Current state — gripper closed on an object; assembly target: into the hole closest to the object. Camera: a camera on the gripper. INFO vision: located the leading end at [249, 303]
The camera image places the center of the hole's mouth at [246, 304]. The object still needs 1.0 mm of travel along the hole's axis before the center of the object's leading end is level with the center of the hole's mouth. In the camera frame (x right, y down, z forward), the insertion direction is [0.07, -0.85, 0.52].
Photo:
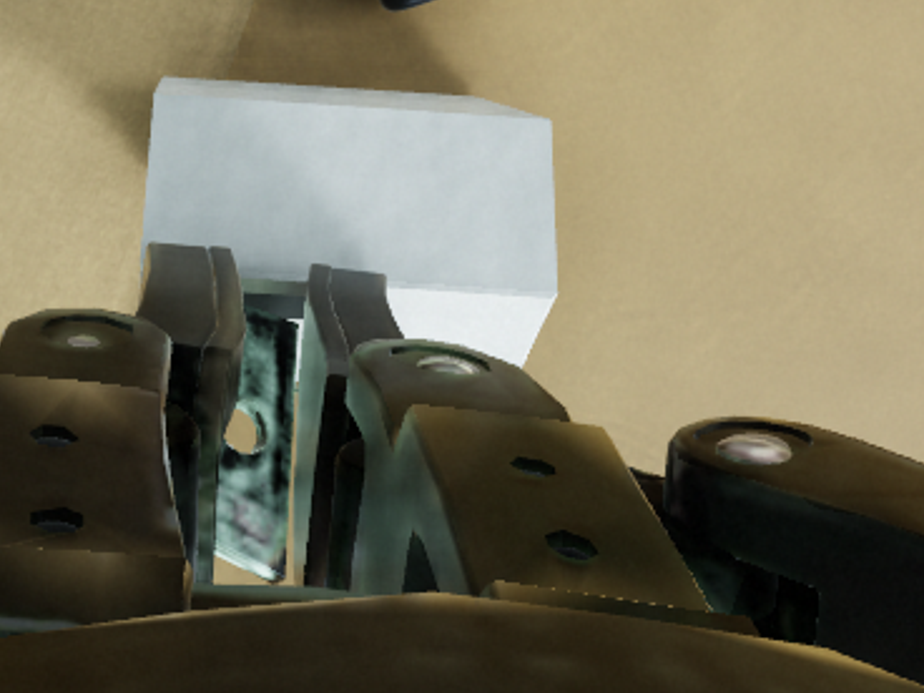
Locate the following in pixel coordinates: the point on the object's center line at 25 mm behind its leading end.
[233, 566]
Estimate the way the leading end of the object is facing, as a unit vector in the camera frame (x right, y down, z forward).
[0.07, -0.86, 0.50]
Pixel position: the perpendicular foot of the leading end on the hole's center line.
[246, 314]
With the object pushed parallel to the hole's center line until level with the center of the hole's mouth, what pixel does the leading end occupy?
[249, 294]
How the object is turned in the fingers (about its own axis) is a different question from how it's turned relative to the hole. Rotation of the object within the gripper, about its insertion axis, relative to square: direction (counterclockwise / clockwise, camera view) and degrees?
clockwise, 20°
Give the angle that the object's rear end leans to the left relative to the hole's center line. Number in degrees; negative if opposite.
0
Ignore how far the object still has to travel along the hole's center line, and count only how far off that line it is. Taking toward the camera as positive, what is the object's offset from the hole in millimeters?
2.7 mm
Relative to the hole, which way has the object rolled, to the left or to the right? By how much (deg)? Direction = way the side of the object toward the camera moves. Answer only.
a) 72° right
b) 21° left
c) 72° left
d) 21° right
d
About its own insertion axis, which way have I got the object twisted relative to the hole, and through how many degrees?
Clockwise, through 21 degrees.
